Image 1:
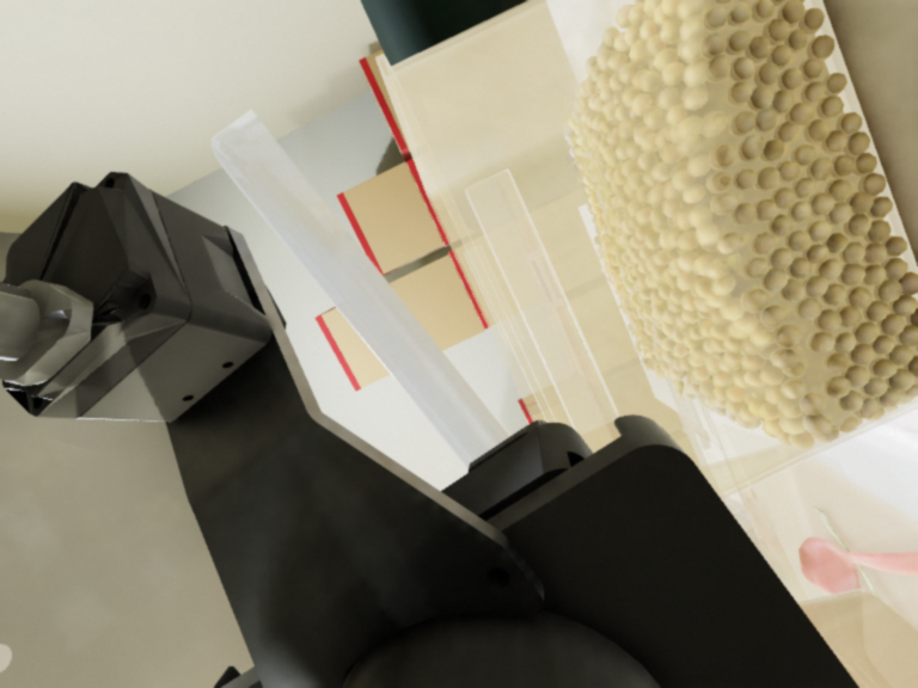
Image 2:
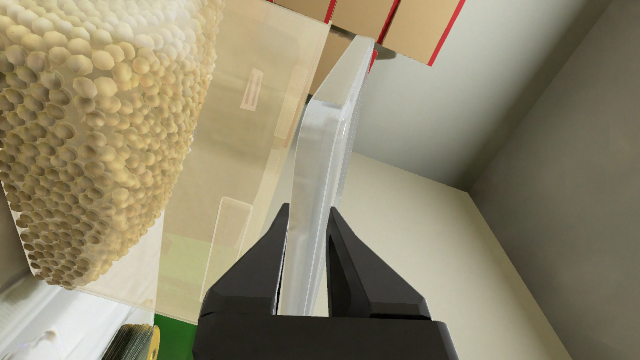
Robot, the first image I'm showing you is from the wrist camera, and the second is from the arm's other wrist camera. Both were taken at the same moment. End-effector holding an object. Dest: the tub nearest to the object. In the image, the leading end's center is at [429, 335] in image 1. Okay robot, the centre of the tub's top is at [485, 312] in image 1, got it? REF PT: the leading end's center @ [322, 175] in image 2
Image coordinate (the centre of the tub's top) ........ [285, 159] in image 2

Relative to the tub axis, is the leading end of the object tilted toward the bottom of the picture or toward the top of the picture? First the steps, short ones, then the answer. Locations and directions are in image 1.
Leading end at [429, 335]
10 mm back along its center line: [416, 345]
If it were straight, that would be at [415, 342]
The difference has a component of 3.5 px toward the bottom of the picture
At about 1.56 px/mm, that's 3.5 / 1.56 = 2.2 mm
Its tail end leans asin(2.2 / 10) = 13° that way, so its leading end points toward the top of the picture
Answer: Up

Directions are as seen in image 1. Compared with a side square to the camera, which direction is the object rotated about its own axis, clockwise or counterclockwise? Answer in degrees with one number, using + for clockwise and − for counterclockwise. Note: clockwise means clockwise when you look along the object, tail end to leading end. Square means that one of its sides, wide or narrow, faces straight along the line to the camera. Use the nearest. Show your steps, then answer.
Across its leading end, its midline runs from [316, 193] to [532, 466]
Square to the camera, that would run from [319, 196] to [534, 469]
So it's rolled about 3° clockwise
Answer: 3

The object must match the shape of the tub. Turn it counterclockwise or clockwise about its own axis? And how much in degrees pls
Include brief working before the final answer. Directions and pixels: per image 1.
Across its leading end, its midline runs from [316, 193] to [532, 466]
Matched to the tub, that would run from [317, 194] to [532, 467]
So it's rolled about 1° clockwise
Answer: Counterclockwise, 1 deg

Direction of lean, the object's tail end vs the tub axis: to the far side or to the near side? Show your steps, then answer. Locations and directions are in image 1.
If it were straight, the object would be seen about 96° from end-on
It's seen about 90° from end-on
Its tail end leans 96 - 90 = 6° to the near side, so its leading end points to the far side
Answer: Near side

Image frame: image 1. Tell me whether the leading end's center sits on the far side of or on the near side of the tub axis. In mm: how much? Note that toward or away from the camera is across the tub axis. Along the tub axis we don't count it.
Near side, 1.7 mm

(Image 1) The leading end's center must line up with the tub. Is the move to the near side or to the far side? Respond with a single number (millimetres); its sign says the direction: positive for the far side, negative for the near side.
1.7
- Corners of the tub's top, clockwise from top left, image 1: [364, 28], [626, 590], [527, 411], [426, 196]
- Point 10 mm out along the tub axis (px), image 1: [471, 319]
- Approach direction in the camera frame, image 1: [0.90, -0.43, -0.06]
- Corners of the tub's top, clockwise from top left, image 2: [333, 17], [302, 111], [220, 350], [280, 173]
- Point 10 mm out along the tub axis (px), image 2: [295, 163]
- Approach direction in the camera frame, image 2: [-0.94, -0.32, -0.13]
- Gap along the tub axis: 38.9 mm
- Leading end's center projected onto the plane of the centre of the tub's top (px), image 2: [284, 162]
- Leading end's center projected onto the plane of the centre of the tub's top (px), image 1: [484, 309]
